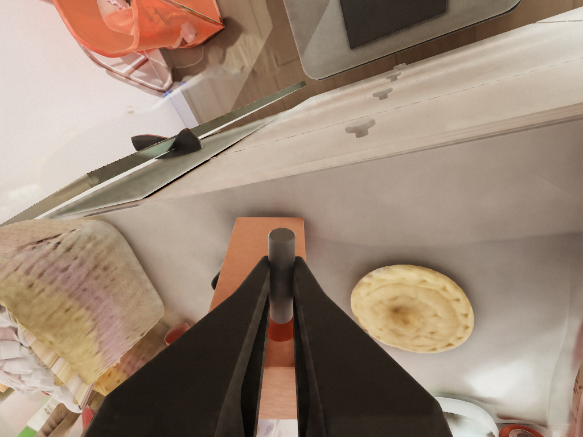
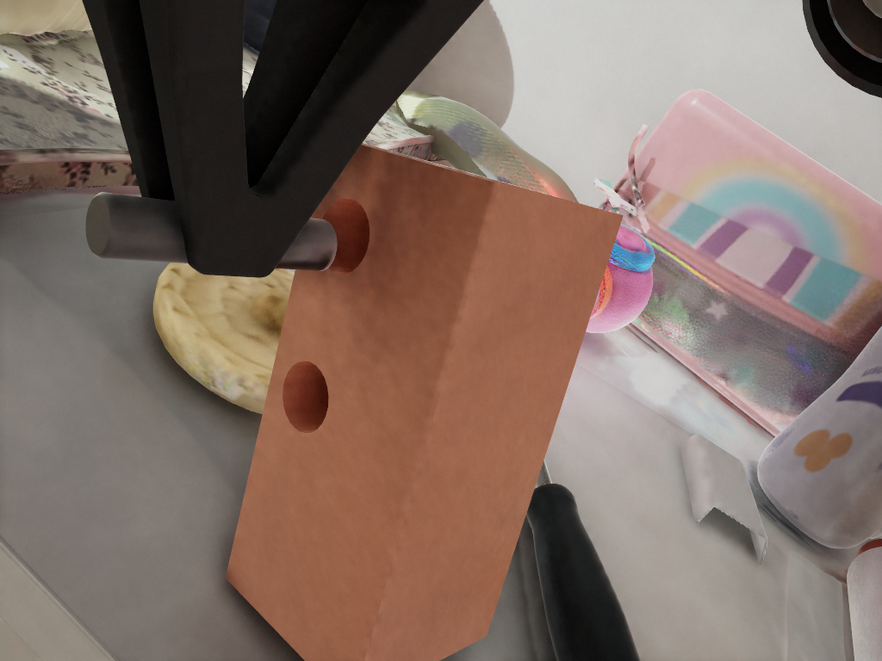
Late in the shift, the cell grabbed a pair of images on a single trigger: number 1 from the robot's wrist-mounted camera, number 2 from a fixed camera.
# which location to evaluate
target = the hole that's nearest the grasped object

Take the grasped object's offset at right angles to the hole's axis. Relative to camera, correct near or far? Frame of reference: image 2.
Near

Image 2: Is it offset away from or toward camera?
Away

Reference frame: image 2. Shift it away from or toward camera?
Toward

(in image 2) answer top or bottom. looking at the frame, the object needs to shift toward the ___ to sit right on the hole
top

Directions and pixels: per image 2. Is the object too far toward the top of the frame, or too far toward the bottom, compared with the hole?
Too far toward the bottom
